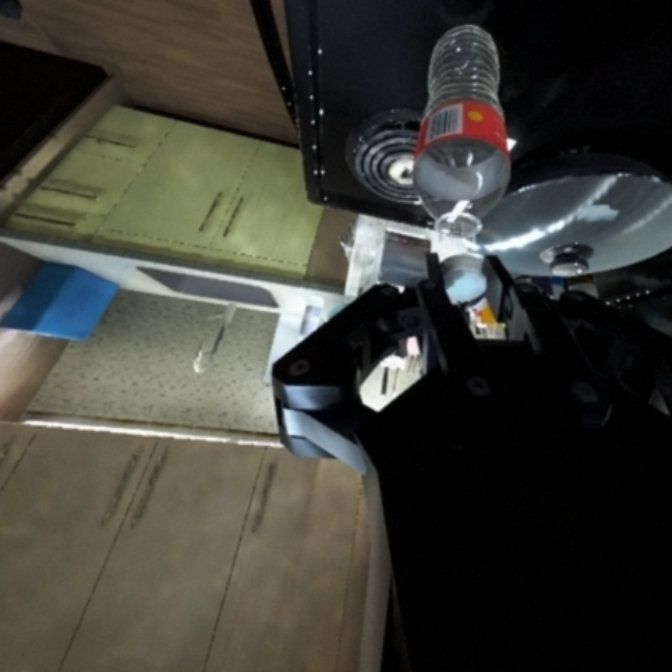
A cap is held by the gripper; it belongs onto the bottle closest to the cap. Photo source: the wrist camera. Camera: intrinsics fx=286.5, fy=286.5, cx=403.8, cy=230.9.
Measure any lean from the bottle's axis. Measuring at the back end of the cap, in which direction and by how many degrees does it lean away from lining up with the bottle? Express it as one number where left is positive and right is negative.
-8°
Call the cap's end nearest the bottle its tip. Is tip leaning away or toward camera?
away
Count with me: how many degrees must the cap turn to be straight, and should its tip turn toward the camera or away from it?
21 degrees, toward the camera.
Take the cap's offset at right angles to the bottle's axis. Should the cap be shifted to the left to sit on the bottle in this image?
Yes
